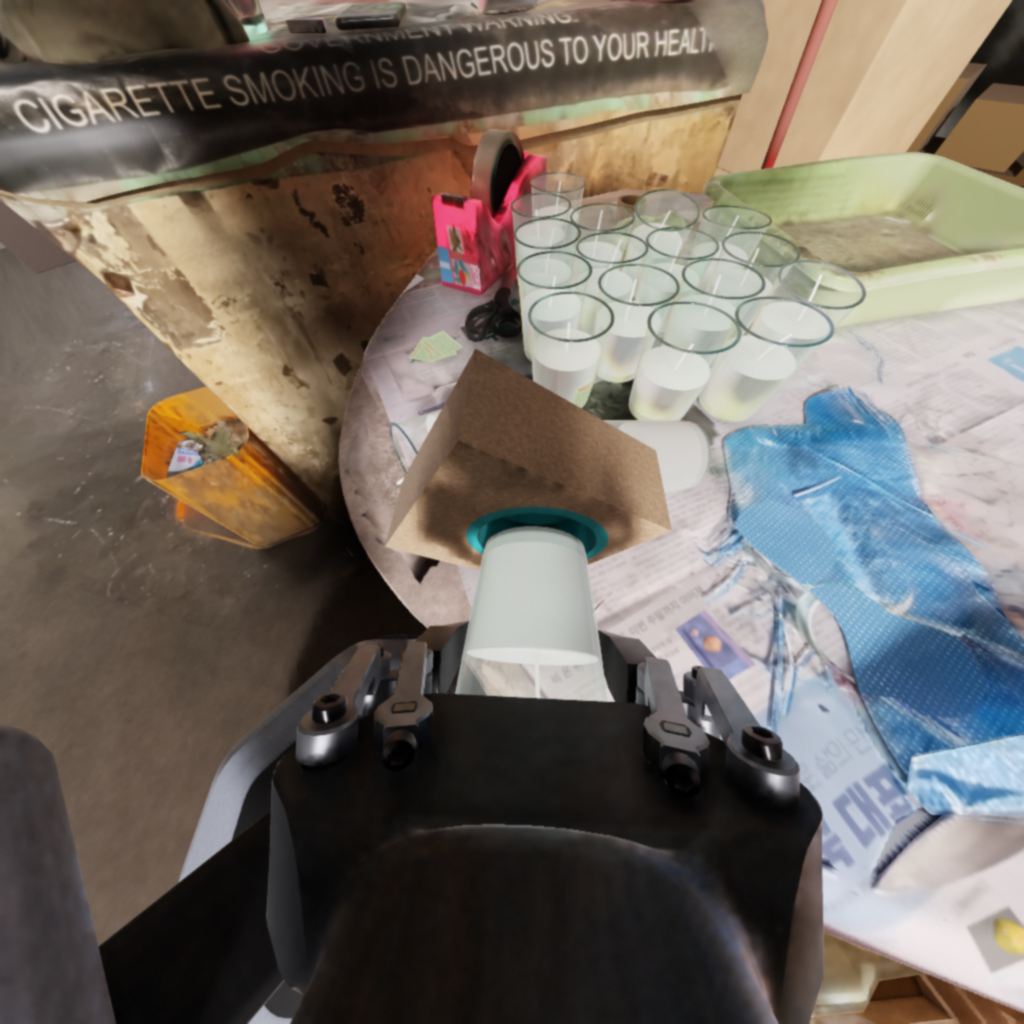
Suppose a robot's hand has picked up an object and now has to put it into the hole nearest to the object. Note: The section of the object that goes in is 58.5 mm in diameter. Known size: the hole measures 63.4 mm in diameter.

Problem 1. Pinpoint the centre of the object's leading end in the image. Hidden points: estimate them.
(534, 547)
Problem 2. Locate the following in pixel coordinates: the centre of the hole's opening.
(536, 542)
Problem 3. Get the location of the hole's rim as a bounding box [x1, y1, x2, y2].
[477, 513, 596, 563]
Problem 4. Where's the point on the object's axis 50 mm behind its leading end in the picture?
(531, 645)
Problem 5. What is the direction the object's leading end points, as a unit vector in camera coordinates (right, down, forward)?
[0.06, -0.86, 0.50]
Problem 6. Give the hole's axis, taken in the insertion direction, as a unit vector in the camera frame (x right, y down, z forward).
[0.06, -0.87, 0.49]
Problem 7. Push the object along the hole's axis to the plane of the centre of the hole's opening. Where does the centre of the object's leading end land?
(534, 544)
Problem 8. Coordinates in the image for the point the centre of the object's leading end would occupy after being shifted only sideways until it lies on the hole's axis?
(535, 545)
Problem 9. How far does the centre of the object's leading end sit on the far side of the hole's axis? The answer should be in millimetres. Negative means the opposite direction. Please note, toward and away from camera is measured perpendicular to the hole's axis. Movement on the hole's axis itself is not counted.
+2.7
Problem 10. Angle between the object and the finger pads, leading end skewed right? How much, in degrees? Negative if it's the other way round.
0
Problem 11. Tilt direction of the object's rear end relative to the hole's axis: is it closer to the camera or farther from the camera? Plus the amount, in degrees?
0°
